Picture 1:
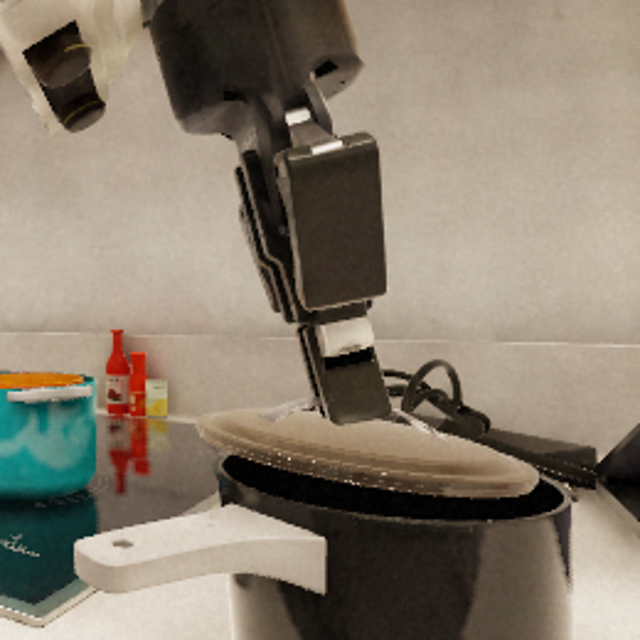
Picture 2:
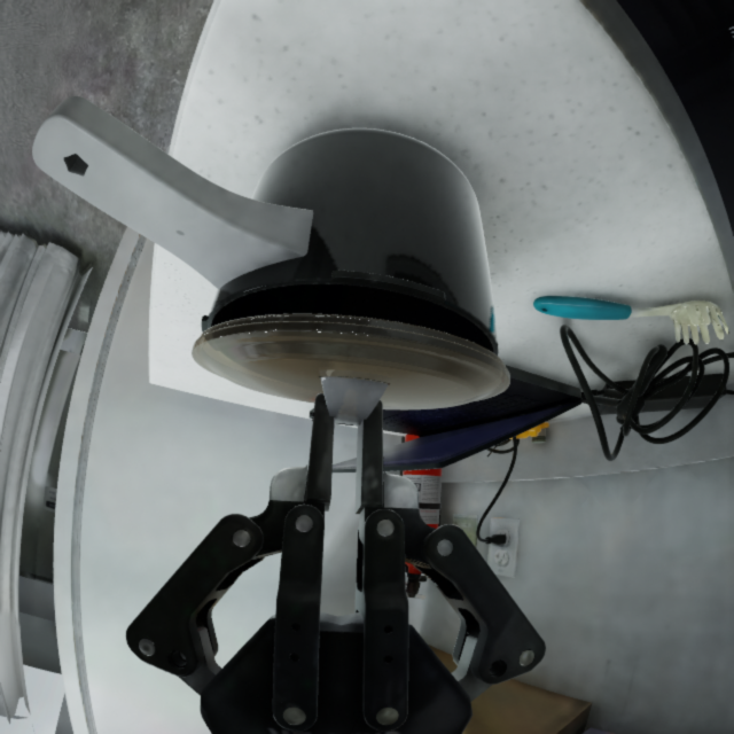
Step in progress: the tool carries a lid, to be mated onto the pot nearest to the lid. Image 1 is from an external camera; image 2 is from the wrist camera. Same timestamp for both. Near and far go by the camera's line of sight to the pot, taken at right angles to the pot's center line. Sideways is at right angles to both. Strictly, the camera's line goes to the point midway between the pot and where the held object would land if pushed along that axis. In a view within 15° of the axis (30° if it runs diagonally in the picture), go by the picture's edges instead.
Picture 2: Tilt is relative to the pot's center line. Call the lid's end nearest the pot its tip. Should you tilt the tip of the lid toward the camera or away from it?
away

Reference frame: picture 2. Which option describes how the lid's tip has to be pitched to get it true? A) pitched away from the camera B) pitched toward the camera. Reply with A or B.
A

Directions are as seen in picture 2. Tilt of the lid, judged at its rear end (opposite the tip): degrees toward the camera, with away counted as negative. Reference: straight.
-6°

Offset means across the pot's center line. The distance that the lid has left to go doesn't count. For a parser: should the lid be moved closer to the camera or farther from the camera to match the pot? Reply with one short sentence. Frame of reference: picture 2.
It should be moved farther from the camera.

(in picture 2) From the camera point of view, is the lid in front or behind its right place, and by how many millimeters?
In front, 8.6 mm

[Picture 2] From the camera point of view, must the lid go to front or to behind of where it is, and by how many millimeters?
To behind, 8.6 mm
